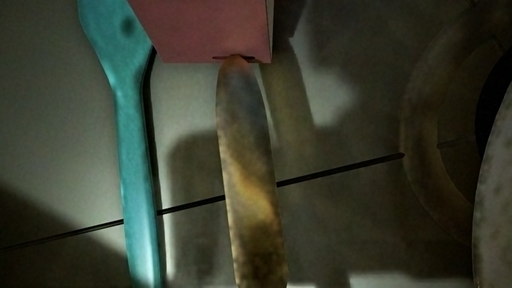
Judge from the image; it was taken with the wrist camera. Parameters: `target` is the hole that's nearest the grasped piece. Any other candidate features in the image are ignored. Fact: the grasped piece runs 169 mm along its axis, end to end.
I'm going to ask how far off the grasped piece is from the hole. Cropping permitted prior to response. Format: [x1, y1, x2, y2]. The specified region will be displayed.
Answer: [120, 0, 330, 210]
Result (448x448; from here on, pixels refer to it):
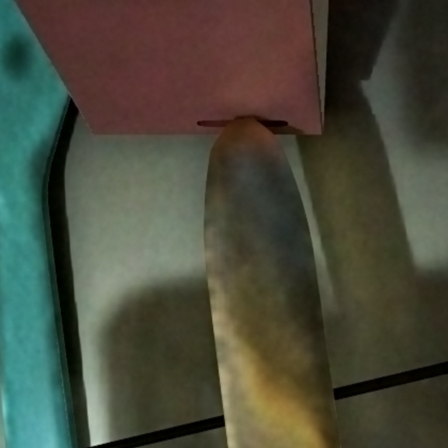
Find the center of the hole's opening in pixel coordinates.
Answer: (242, 123)
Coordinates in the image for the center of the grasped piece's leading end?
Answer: (241, 119)
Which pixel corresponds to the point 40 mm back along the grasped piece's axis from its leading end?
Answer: (269, 356)
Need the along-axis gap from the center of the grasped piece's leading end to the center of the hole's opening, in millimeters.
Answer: 1.1 mm
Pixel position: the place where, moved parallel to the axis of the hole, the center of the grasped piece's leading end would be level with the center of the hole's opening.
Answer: (242, 113)
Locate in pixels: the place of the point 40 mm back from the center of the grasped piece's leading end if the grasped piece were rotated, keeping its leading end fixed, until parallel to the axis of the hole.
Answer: (224, 349)
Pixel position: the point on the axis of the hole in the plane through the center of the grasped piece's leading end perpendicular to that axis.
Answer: (241, 129)
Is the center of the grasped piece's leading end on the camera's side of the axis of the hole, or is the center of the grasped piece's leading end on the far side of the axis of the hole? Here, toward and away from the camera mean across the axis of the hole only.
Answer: camera's side
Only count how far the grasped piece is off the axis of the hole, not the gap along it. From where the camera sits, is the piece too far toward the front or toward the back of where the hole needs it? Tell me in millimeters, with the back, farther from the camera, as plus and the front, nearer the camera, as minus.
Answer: -3.1 mm
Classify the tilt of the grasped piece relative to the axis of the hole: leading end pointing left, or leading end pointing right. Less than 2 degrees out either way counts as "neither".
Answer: left
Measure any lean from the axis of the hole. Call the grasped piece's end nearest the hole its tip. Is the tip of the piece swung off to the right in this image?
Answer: No.
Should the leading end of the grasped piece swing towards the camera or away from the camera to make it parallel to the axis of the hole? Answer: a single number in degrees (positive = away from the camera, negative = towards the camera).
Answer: +11
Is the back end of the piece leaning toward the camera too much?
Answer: No
